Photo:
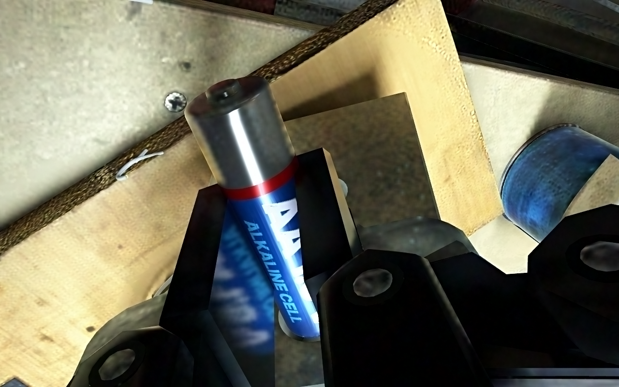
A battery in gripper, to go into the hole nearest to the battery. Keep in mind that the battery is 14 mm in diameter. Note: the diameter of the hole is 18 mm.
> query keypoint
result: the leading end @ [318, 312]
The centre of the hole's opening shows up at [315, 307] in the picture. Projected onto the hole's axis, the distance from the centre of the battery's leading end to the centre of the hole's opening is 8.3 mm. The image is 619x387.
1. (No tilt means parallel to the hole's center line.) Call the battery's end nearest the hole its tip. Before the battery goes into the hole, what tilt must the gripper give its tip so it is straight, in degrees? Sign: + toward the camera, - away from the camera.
-6°

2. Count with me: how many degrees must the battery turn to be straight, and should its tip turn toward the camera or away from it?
6 degrees, away from the camera.

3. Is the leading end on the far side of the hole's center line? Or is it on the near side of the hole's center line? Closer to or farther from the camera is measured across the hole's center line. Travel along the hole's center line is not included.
near side

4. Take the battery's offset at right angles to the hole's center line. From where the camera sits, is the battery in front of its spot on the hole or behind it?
in front
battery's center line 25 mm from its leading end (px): [277, 215]
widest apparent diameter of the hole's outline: 79 px
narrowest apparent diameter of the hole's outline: 61 px
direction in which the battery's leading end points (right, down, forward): [0.31, 0.81, 0.50]
